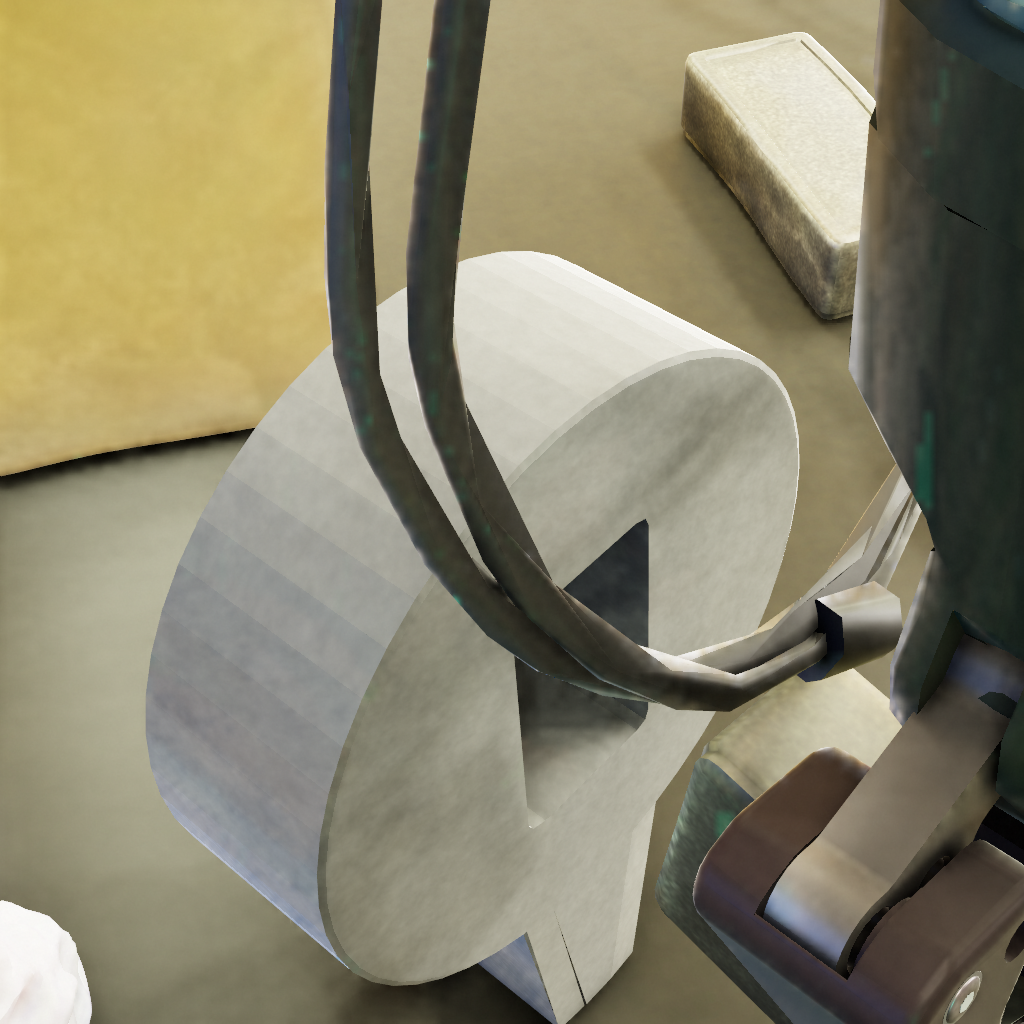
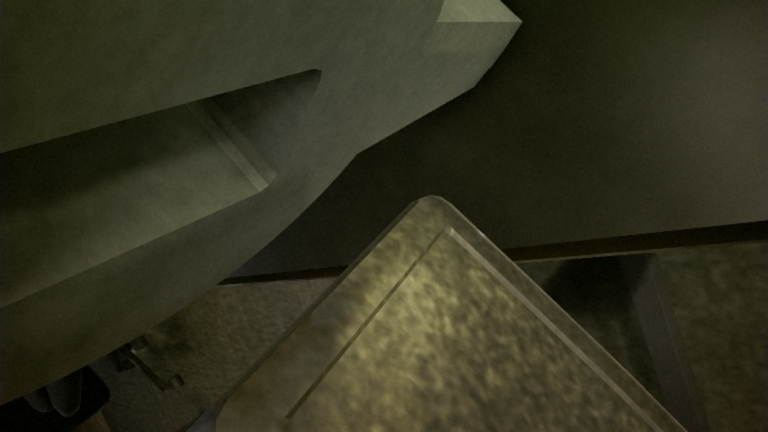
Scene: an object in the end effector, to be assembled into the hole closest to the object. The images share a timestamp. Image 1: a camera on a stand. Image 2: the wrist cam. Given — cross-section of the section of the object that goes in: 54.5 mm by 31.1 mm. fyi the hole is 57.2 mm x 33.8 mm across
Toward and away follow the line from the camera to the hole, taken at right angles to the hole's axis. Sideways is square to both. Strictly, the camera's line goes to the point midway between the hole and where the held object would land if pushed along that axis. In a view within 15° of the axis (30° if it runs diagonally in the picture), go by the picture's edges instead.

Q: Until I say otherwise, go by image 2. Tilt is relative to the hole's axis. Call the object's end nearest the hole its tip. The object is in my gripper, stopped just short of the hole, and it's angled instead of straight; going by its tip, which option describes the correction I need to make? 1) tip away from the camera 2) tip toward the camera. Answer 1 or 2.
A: 1
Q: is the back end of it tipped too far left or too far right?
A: right
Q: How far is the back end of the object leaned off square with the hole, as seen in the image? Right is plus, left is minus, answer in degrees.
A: 5°
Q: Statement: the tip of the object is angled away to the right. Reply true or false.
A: false
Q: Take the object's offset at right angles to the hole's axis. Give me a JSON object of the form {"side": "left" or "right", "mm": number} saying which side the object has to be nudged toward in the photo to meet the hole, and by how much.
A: {"side": "left", "mm": 3.4}
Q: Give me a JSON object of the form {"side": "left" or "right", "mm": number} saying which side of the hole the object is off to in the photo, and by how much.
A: {"side": "right", "mm": 3.4}
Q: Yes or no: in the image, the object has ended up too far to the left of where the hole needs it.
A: No
